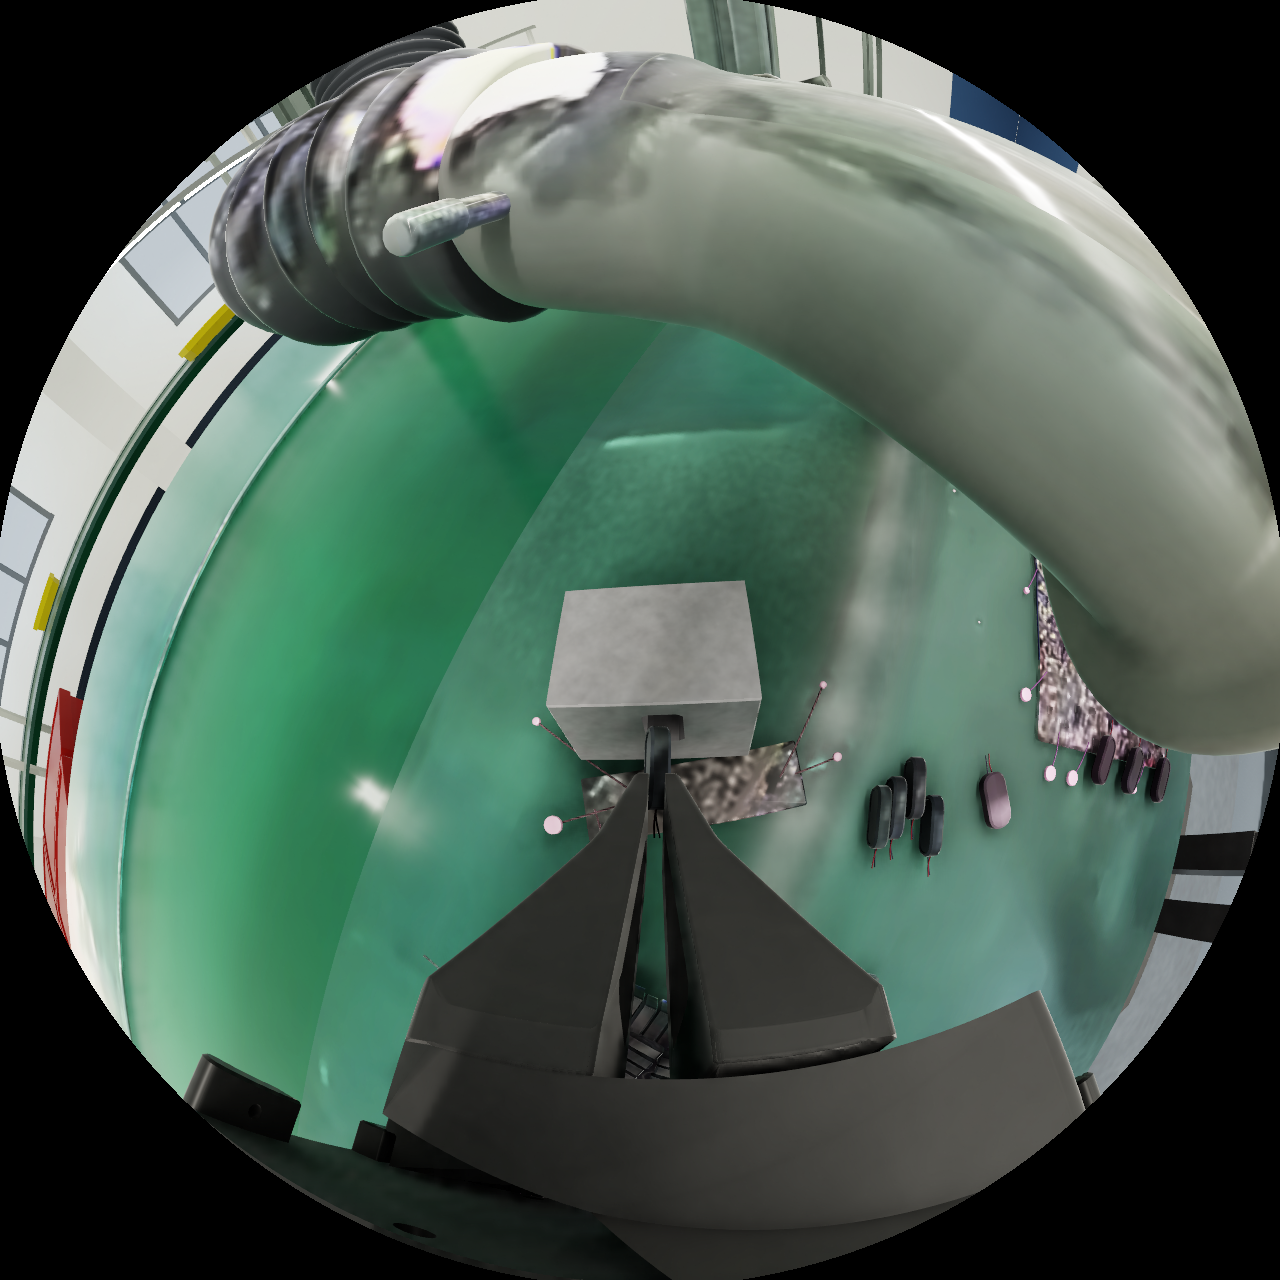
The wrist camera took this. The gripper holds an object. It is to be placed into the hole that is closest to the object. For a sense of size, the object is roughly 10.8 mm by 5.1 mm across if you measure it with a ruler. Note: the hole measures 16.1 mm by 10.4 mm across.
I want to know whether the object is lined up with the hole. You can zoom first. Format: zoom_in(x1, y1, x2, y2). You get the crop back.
zoom_in(540, 650, 760, 870)
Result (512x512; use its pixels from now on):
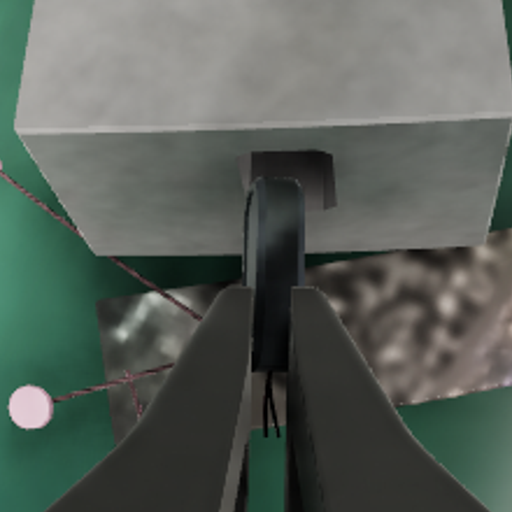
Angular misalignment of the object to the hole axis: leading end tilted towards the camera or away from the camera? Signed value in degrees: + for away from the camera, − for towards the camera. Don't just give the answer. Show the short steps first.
If it were straight, the object would be seen about 65° from end-on
It's seen about 76° from end-on
Its back end leans 76 - 65 = 11° away from the camera, so its leading end points towards the camera
Final answer: -11
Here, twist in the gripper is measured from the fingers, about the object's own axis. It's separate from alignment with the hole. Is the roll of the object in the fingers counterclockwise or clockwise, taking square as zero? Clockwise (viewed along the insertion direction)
clockwise
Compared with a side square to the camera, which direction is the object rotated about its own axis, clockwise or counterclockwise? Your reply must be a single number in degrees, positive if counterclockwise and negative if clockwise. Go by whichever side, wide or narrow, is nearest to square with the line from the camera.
-11
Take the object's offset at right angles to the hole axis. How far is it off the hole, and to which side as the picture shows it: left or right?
1.7 mm to the left
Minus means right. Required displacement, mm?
-1.7 mm
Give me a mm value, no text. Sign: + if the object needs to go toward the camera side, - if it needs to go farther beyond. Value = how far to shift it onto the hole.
-2.0
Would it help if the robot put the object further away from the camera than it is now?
Yes
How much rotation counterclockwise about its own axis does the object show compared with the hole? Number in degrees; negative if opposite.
-16
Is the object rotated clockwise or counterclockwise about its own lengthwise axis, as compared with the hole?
clockwise
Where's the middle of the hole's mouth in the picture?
(288, 183)
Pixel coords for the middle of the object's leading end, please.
(273, 178)
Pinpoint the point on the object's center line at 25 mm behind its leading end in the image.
(269, 404)
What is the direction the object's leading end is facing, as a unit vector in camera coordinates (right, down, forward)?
[0.03, -0.91, 0.42]
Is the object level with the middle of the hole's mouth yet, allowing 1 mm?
yes
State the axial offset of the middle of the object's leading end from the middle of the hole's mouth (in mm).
0.4 mm
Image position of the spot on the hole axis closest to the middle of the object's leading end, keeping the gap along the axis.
(288, 186)
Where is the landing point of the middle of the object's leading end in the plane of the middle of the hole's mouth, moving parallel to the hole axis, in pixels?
(274, 175)
